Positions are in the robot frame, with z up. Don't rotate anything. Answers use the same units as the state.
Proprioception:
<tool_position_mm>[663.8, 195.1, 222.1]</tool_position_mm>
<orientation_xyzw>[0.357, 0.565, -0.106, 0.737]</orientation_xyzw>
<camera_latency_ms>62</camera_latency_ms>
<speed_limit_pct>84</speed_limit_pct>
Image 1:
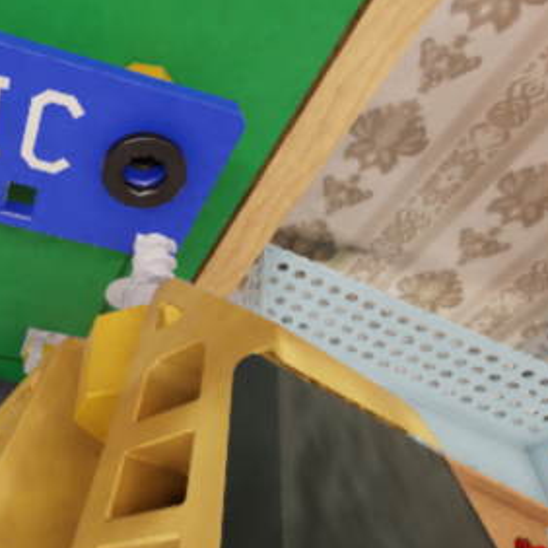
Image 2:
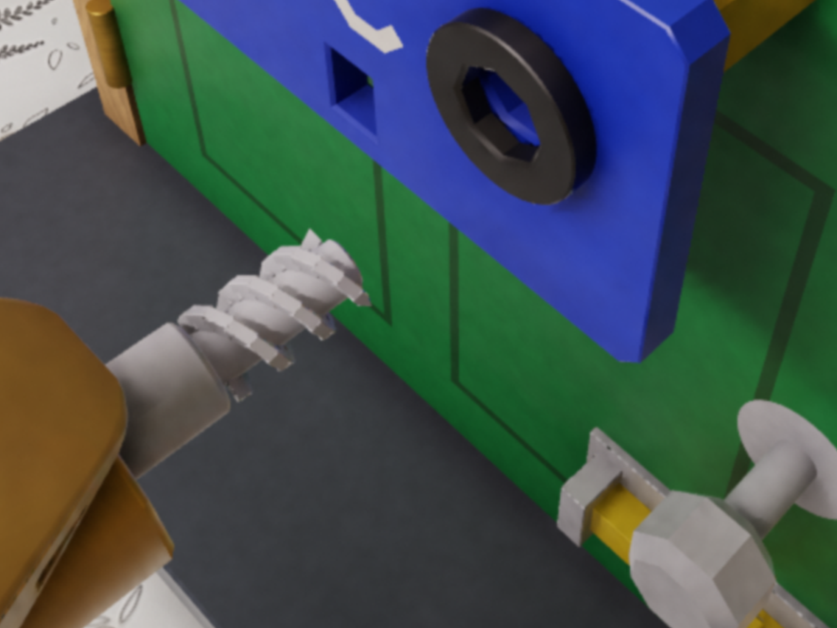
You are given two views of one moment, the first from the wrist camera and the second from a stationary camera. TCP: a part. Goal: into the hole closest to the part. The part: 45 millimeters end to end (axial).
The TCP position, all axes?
[663.8, 195.1, 222.1]
